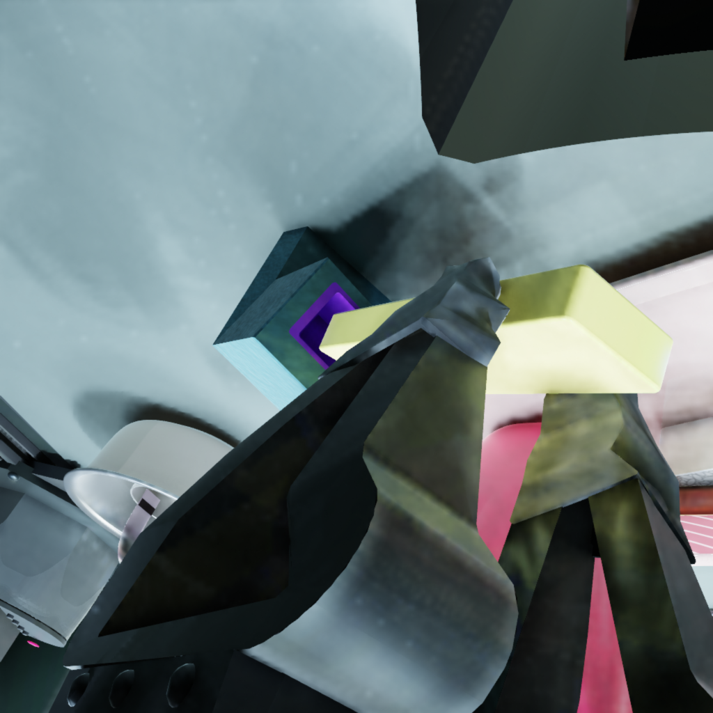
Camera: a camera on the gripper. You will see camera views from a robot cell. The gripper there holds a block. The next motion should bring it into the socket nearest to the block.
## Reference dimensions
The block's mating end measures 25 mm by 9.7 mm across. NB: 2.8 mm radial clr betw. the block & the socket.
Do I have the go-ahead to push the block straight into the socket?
No. Swing the block's tail end 8° toward the camera, pivoting on its leading end. Roll it 16° clockwise, as seen from its tail end. Then guide it straight in.
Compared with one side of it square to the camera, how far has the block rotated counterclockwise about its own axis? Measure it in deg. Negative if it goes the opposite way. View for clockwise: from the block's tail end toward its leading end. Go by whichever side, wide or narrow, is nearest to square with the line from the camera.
-32
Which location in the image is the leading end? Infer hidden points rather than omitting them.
[363, 355]
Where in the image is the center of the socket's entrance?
[359, 356]
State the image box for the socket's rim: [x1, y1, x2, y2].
[297, 290, 417, 419]
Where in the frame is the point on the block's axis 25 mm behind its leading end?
[426, 349]
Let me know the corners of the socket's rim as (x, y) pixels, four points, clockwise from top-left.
[338, 290], [417, 375], [380, 419], [297, 334]
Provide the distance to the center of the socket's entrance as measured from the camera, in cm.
17.2 cm
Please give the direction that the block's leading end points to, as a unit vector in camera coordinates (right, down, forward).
[-0.54, 0.05, 0.84]
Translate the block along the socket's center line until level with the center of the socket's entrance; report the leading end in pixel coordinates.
[359, 355]
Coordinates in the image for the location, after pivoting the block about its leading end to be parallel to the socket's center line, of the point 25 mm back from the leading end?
[412, 351]
